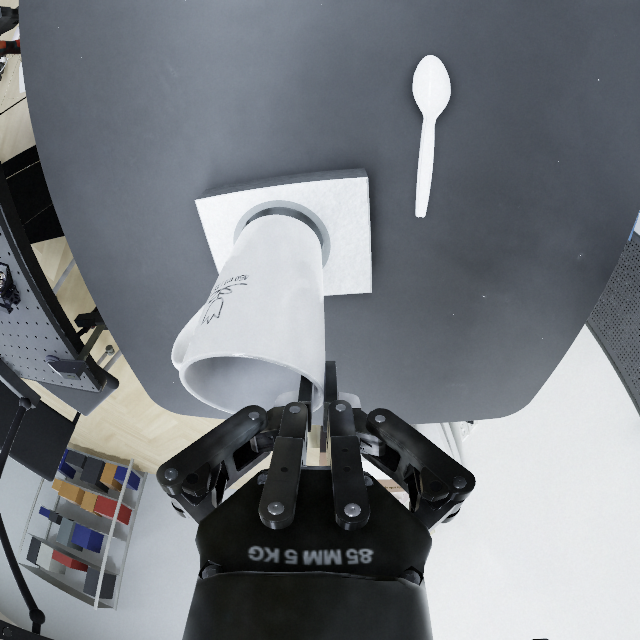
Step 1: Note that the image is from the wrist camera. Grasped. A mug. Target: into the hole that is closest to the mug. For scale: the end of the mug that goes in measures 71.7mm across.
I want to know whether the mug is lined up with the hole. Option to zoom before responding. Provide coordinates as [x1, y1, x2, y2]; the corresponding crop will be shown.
[90, 140, 380, 430]
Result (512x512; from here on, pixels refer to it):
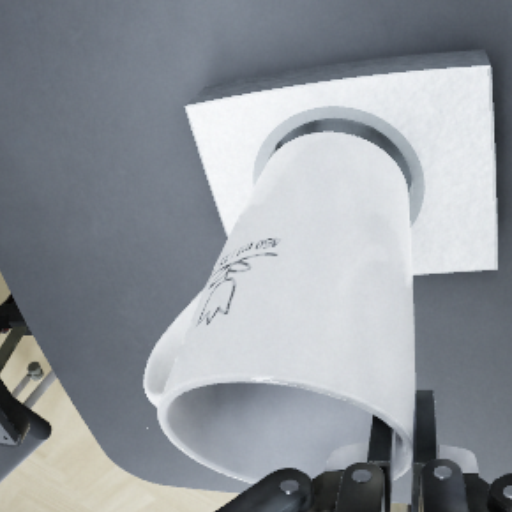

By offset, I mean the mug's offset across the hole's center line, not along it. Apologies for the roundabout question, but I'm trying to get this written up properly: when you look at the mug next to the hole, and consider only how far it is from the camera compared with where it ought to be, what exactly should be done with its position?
Move it farther from the camera

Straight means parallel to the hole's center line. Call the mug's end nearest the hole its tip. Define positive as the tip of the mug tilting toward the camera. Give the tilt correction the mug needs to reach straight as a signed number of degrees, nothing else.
-9

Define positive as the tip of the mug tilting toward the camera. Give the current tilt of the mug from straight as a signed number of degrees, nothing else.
9

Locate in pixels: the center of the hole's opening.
[337, 187]

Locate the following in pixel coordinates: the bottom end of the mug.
[334, 192]

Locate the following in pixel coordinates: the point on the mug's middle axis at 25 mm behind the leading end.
[326, 228]

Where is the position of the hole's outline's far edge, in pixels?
[321, 246]

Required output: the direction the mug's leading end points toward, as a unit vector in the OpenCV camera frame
[0.04, -0.78, 0.62]

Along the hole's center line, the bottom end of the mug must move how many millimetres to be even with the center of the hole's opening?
12.1 mm

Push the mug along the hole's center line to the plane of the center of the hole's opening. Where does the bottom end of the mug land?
[337, 180]

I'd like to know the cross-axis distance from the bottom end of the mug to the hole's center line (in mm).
4.0
